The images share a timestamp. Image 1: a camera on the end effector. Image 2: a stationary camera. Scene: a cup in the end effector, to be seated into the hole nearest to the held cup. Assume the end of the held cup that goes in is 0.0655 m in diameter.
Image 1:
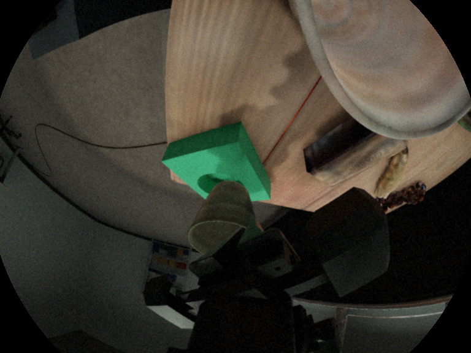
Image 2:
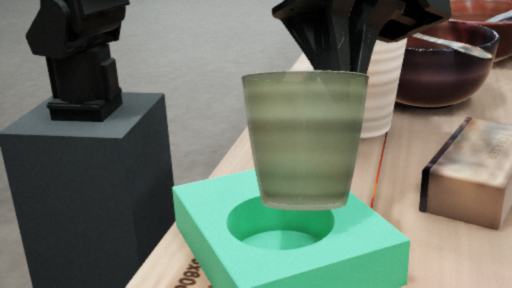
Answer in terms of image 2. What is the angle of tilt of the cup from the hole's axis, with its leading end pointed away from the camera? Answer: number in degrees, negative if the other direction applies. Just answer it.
-23
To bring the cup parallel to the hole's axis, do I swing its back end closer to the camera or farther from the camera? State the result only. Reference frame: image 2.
closer
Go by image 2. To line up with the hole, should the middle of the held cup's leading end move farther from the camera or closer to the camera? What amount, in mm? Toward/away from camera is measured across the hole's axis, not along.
1.2 mm farther
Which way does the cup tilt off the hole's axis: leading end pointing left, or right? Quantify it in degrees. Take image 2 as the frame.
1° left
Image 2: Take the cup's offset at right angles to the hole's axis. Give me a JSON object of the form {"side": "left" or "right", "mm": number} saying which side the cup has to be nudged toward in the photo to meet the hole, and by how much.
{"side": "left", "mm": 15.4}
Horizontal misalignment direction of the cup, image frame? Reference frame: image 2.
right
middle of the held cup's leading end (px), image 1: (230, 195)
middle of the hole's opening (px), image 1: (220, 186)
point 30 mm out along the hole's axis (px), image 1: (217, 205)
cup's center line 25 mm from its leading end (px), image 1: (228, 207)
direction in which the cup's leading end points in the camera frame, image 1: [0.07, -0.57, 0.82]
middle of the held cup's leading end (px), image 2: (304, 205)
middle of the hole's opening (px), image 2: (280, 219)
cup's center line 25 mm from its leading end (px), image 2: (304, 166)
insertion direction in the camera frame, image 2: [0.04, 0.91, 0.40]
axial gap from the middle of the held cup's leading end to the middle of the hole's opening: 10.9 mm
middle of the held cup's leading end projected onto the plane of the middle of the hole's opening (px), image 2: (304, 220)
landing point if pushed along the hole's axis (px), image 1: (231, 188)
